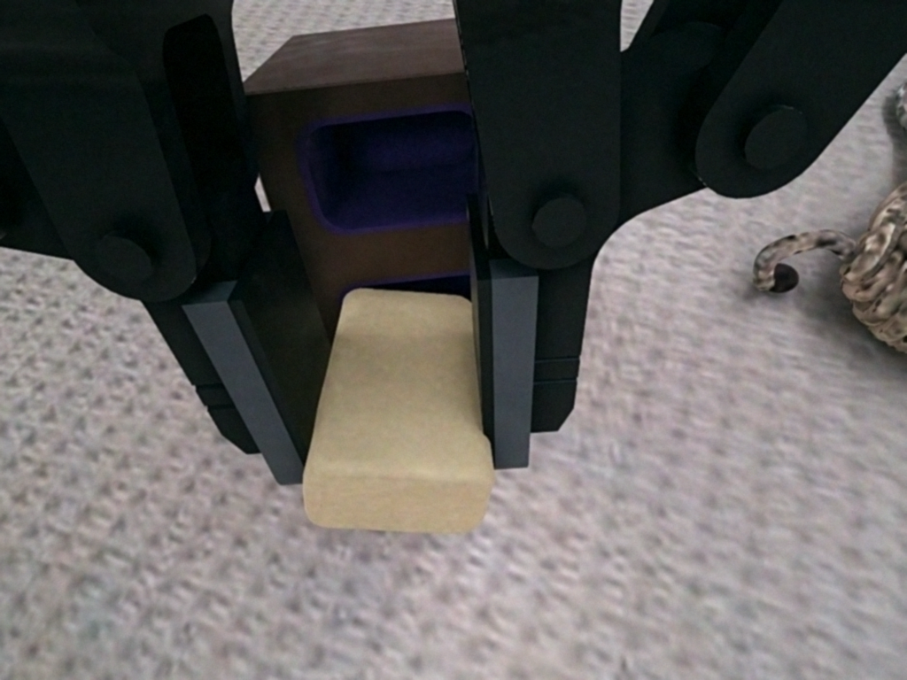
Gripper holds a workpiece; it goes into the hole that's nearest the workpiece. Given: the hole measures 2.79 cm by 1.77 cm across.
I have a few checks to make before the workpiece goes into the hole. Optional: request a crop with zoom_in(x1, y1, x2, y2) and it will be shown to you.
zoom_in(270, 190, 600, 520)
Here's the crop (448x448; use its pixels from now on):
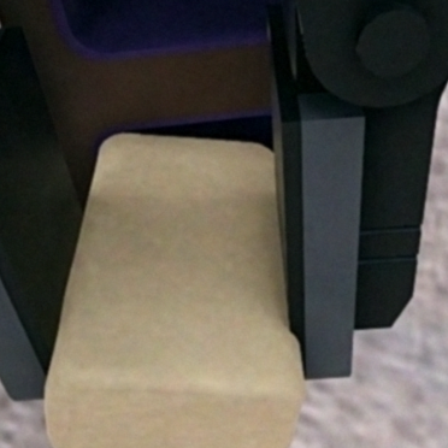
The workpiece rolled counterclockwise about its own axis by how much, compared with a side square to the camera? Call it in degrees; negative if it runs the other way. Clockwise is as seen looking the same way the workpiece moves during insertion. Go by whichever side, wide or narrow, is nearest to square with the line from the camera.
-1
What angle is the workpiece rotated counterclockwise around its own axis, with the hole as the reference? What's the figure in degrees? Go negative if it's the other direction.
-12
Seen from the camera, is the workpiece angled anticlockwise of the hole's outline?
No
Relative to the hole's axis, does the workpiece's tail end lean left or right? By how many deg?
1 degree left
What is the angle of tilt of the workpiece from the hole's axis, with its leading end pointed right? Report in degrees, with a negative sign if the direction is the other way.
1
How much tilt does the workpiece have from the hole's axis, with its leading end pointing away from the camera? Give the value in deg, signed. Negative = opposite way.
1
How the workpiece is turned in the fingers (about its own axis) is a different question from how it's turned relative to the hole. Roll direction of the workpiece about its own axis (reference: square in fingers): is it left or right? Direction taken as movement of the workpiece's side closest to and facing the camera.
Right
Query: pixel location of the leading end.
(188, 176)
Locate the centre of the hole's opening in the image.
(205, 172)
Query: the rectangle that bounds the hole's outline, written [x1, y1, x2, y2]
[104, 115, 300, 223]
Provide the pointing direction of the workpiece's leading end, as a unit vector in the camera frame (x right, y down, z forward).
[-0.03, -0.63, 0.78]
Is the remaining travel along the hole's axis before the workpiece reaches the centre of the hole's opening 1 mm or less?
Yes
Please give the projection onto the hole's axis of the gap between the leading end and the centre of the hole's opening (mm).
0.8
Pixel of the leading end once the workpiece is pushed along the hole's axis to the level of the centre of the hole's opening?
(189, 172)
